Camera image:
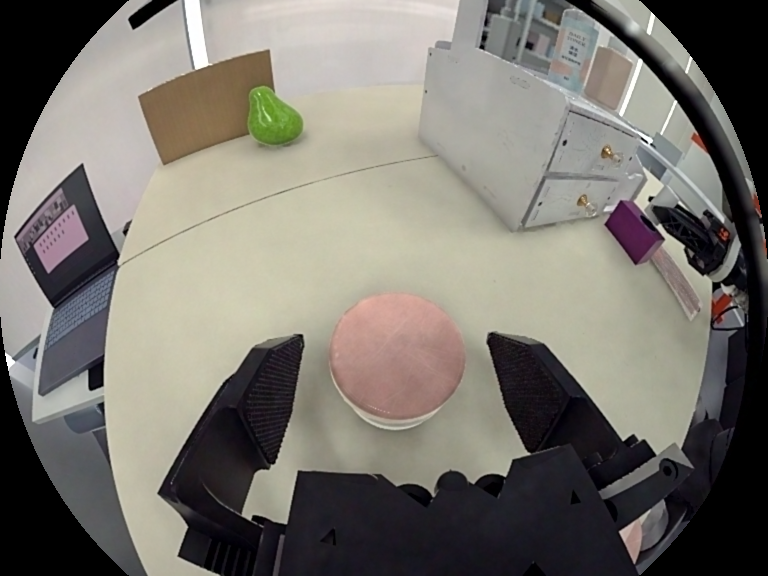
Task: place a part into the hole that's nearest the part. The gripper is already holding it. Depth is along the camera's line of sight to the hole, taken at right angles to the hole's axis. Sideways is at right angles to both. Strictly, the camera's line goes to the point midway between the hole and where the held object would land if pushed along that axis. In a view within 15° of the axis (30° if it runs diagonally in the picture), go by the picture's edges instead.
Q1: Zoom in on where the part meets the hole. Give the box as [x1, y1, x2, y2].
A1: [590, 160, 690, 260]
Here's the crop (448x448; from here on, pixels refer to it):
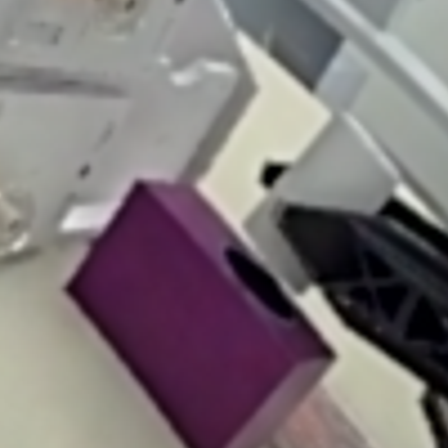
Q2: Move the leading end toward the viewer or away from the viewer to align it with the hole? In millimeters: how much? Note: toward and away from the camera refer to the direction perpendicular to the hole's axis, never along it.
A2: Unclear from this view: somewhere between 14.0 mm toward and 5.0 mm away. I'd look again from closer, or from another side.
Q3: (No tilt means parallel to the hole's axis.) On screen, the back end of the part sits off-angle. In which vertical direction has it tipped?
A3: Down
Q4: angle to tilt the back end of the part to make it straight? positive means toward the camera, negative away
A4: +5°
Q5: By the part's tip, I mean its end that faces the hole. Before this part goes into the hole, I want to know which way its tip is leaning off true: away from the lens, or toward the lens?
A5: Toward the lens
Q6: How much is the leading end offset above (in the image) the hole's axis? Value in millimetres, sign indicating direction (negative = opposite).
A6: 1.0
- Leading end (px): (272,259)
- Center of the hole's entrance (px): (259,283)
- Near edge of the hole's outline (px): (251,294)
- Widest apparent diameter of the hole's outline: 98 px
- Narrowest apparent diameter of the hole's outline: 24 px
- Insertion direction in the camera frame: [-0.05, 0.58, 0.82]
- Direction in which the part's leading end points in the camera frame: [-0.17, 0.53, 0.83]
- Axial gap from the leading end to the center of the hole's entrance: 7.5 mm
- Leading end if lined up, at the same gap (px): (275,262)
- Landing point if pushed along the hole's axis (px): (256,280)
